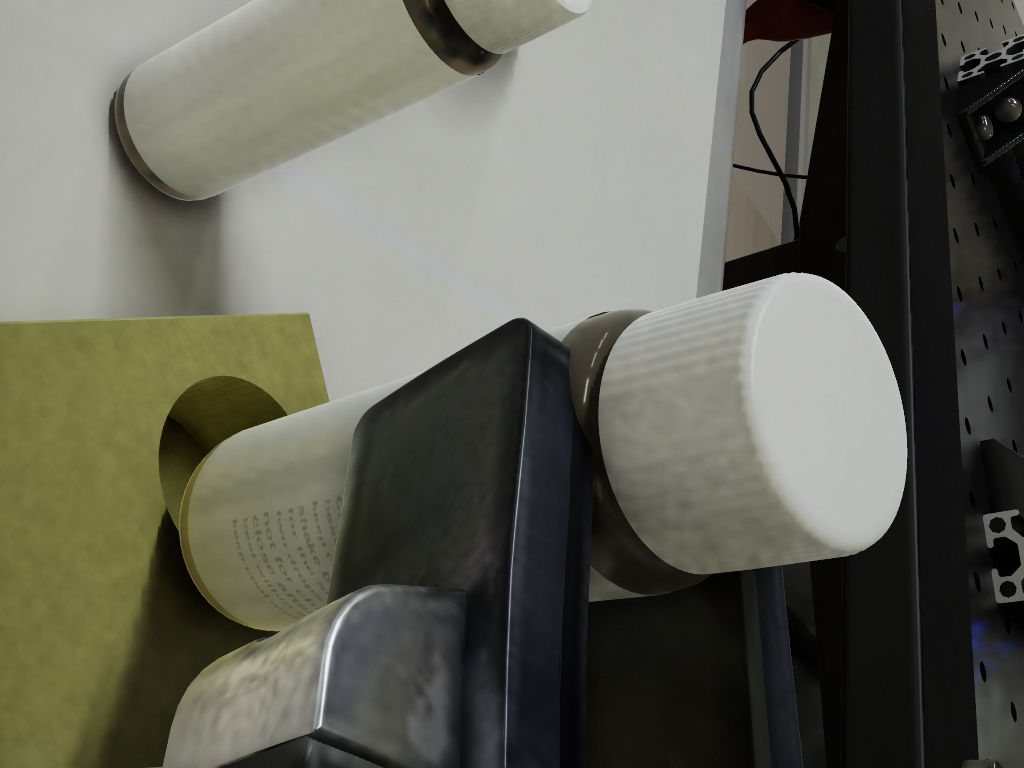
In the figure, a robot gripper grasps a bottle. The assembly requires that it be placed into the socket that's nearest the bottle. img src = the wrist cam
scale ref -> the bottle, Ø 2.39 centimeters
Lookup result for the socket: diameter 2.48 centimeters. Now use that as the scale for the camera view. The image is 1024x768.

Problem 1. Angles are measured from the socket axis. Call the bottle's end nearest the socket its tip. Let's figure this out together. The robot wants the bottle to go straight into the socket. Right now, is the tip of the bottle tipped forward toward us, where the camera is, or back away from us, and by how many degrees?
Back away from us, 13 degrees.
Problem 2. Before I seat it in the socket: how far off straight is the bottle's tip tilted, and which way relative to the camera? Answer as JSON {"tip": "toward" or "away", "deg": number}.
{"tip": "away", "deg": 13}
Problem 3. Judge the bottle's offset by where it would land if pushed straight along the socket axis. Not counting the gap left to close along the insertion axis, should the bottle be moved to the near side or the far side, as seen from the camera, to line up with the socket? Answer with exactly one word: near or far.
far
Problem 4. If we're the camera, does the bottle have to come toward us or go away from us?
away from us
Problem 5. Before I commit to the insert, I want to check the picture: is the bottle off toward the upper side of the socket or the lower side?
It's off toward the lower side in the picture.
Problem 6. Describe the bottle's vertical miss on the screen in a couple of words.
Too far down
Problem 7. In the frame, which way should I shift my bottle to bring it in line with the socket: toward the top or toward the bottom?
top
